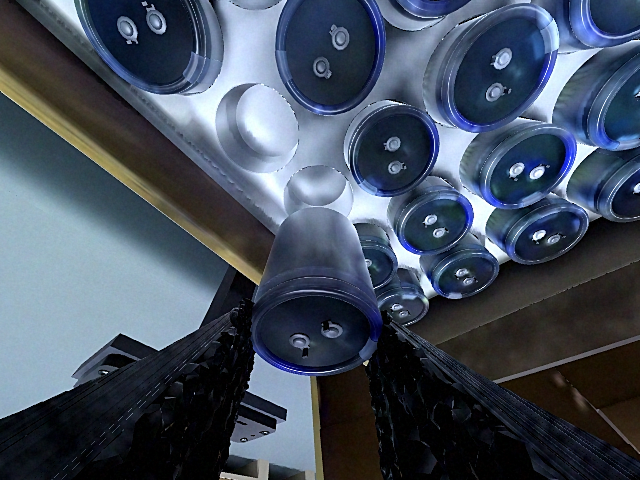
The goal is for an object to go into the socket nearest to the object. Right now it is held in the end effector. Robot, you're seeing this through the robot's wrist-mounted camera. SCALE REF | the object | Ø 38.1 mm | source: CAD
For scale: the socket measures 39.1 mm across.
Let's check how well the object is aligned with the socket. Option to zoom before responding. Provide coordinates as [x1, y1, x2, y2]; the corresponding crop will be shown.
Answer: [150, 100, 500, 450]
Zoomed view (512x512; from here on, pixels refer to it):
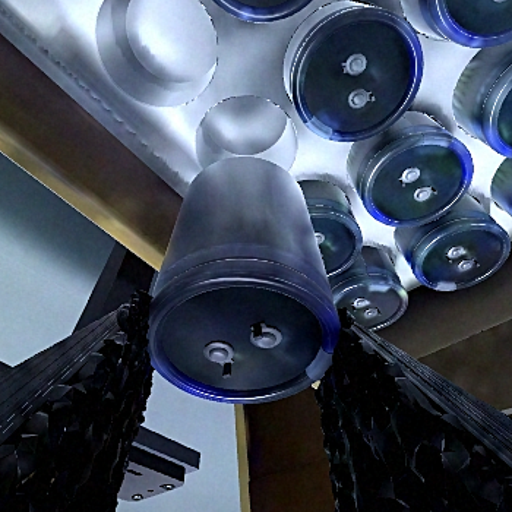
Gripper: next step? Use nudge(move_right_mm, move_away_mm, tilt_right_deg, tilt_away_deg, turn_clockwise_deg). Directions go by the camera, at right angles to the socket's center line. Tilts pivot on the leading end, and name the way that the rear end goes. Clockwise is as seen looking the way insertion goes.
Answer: nudge(0.7, -6.6, 1, 4, 0)
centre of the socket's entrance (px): (246,147)
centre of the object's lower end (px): (244,211)
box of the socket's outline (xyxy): [195, 96, 297, 190]
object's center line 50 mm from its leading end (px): (242,350)
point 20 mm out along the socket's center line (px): (246,172)
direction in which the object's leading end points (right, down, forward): [0.00, -0.51, 0.86]
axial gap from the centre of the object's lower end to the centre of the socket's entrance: 33 mm
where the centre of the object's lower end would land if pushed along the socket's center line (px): (244,163)
